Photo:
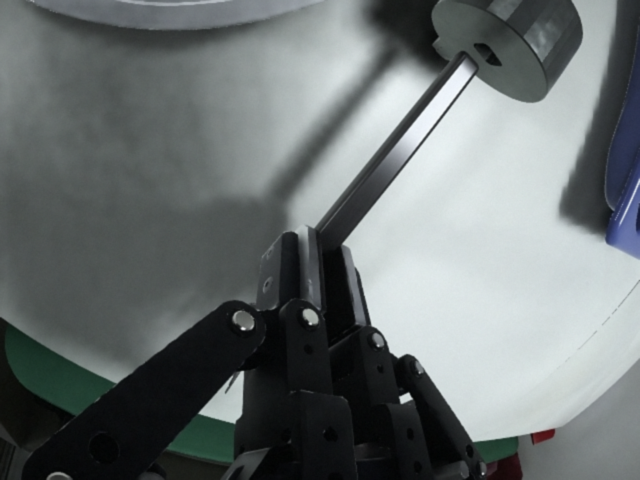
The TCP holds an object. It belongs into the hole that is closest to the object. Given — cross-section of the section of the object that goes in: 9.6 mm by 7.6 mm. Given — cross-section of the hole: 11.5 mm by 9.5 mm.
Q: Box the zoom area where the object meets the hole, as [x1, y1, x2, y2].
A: [420, 10, 540, 130]
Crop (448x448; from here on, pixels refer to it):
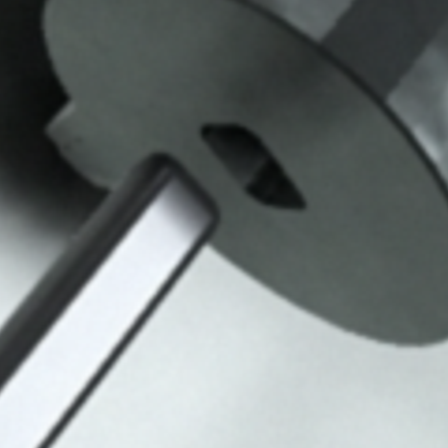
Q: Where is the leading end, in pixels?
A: (189, 178)
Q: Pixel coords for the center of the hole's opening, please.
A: (252, 166)
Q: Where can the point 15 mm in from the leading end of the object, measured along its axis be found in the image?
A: (104, 285)
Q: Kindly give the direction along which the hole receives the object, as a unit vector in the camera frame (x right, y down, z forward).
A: [0.59, -0.72, -0.36]
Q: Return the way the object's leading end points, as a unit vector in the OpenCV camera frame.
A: [0.58, -0.73, -0.36]
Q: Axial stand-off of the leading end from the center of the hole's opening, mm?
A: 6.4 mm
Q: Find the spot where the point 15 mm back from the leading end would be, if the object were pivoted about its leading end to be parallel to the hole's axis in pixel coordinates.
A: (102, 283)
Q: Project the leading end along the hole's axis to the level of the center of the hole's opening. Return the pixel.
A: (223, 137)
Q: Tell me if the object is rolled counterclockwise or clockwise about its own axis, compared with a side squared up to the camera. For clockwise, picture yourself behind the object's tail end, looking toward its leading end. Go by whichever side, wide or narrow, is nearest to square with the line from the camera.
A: clockwise
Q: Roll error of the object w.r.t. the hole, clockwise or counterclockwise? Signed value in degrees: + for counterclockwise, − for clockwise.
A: 6
